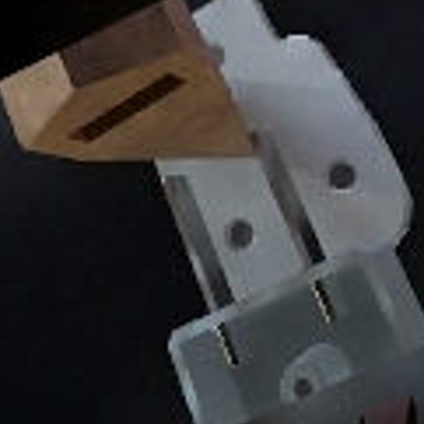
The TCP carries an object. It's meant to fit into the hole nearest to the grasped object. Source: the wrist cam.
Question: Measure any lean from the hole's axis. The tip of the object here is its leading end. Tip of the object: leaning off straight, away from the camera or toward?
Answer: Toward
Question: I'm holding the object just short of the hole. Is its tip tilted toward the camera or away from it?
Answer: Toward the camera.
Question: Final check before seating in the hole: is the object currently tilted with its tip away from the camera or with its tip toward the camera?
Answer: It is tilted with its tip 4° toward the camera.
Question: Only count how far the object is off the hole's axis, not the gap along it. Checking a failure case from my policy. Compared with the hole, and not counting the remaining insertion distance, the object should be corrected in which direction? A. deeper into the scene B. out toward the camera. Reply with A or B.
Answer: B
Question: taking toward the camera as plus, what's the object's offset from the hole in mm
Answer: -5 mm
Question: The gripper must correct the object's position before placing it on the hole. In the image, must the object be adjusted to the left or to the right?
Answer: To the left
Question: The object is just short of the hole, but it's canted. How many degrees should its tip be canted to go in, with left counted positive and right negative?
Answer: +4°
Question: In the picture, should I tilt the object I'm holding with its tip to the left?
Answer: Yes
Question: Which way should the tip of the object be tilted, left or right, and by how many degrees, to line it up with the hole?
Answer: Left, 4 degrees
